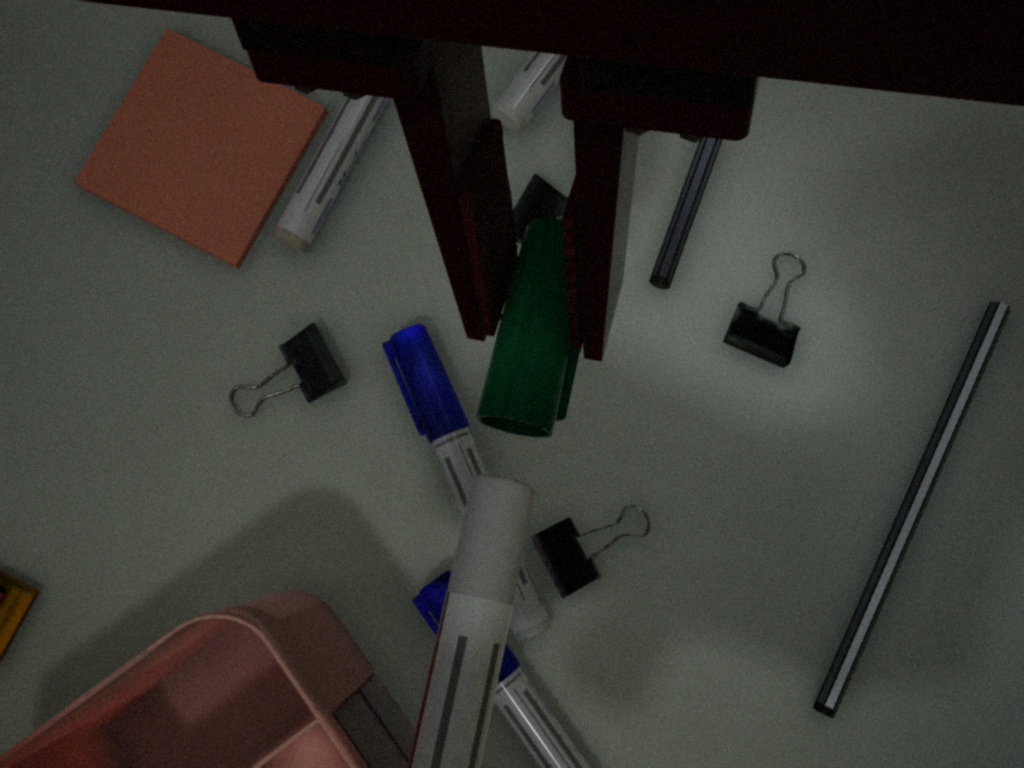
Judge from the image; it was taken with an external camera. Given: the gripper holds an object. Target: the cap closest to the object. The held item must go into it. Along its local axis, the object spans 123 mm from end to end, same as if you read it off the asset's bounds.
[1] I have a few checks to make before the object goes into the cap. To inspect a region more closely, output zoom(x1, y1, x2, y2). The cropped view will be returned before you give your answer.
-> zoom(270, 348, 690, 768)
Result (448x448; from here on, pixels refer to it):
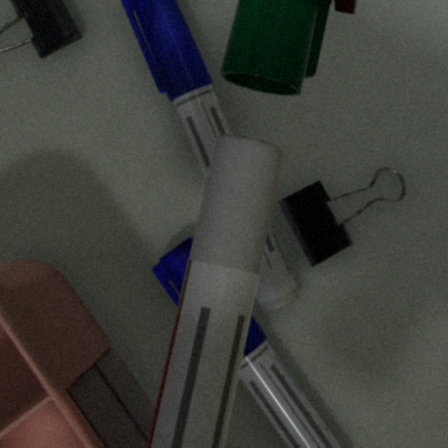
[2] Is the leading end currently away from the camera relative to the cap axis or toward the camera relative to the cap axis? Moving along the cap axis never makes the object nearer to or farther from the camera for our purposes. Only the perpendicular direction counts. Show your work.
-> Leading end at (250, 142), cap at (260, 84)
Gap along the axis ≈ 11.2 mm
Pushed straight in, it lands at (262, 86)
Its miss has a component of 1.9 px away from the camera
Scale that way ≈ 1.0 px/mm
Offset = 1.9 / 1.0 = 1.9 mm
=> Away
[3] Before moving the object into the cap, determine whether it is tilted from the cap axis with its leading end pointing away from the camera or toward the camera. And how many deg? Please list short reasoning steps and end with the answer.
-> If it were straight, the object would be seen about 82° from end-on
It's seen about 82° from end-on
Its back end leans 82 - 82 = 0°
=> 0°
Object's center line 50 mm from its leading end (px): (193, 411)
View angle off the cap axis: 79°
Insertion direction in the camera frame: [0.22, -0.95, 0.23]
